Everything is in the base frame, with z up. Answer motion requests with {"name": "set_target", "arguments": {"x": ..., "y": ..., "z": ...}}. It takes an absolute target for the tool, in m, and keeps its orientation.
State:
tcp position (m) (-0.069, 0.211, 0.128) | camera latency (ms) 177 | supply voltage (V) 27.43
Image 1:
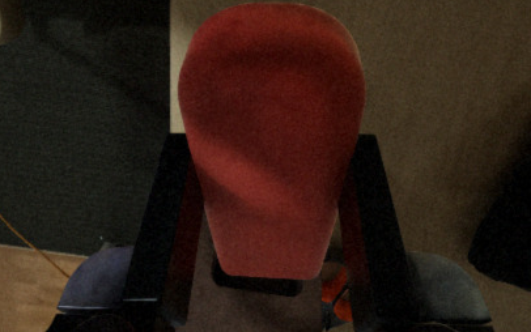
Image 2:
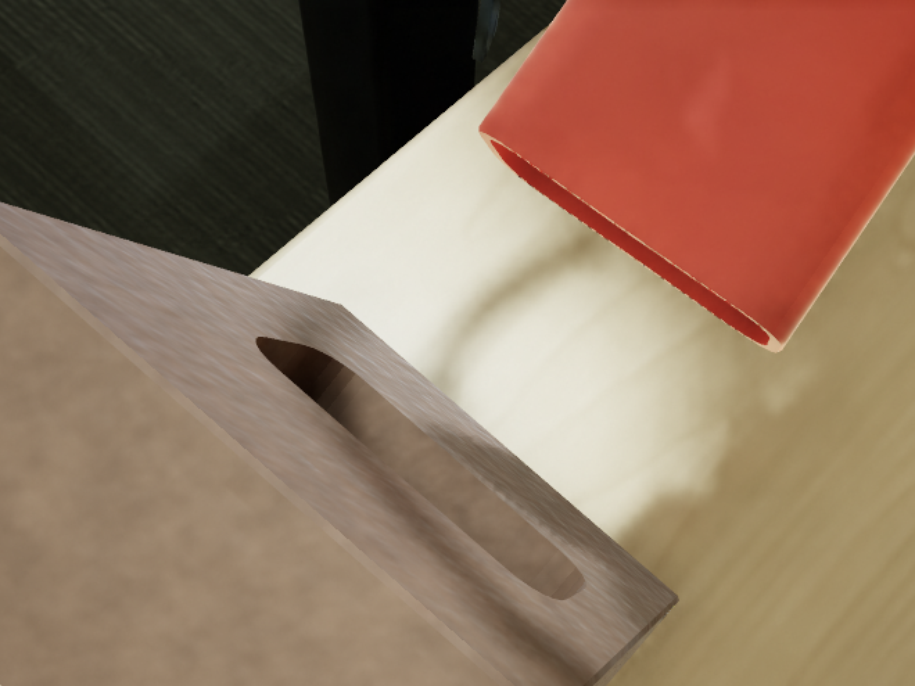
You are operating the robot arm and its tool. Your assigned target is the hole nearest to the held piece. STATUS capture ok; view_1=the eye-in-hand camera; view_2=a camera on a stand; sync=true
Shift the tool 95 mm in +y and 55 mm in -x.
{"name": "set_target", "arguments": {"x": -0.124, "y": 0.306, "z": 0.128}}
